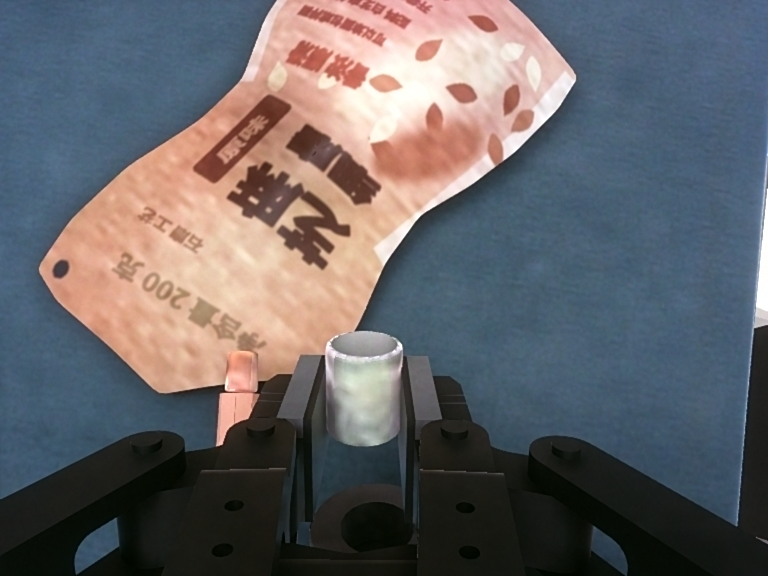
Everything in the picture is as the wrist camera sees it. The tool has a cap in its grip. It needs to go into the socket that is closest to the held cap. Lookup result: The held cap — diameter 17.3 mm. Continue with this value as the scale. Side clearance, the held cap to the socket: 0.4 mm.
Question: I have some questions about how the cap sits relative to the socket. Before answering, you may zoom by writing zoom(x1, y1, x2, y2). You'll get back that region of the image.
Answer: zoom(230, 276, 530, 576)
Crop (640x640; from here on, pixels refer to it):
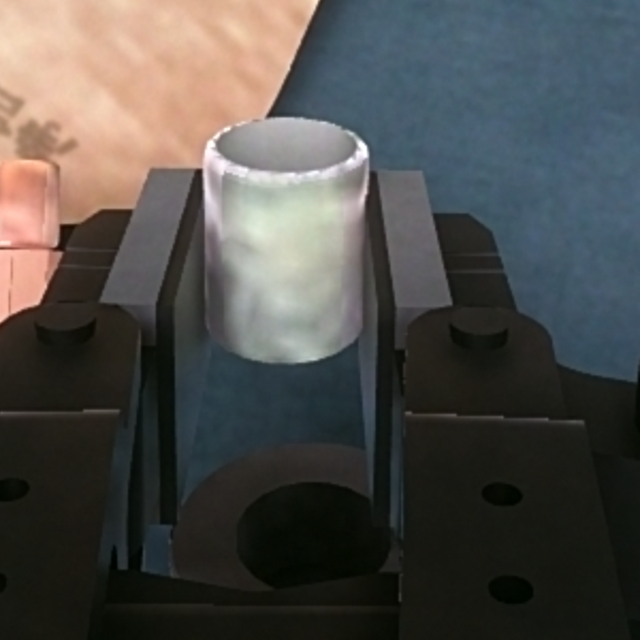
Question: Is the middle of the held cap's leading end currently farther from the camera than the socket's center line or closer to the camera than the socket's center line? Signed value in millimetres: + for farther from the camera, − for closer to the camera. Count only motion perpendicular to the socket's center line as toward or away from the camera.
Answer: 2.2
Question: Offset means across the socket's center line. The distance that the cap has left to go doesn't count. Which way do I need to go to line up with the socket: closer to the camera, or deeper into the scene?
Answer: Closer to the camera.
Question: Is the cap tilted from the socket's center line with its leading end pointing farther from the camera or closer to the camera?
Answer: Closer
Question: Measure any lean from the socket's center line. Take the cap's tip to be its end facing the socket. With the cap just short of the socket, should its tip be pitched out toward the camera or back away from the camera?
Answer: Back away from the camera
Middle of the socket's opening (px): (313, 535)
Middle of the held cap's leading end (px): (284, 326)
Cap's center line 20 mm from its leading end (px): (286, 157)
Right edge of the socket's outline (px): (392, 535)
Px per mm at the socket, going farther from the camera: 6.2
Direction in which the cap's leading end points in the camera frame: [-0.02, 0.95, 0.30]
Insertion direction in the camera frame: [-0.01, 0.92, 0.39]
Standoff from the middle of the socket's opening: 27.6 mm
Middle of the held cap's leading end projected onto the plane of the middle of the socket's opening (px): (284, 522)
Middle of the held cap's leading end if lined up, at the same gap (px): (315, 337)
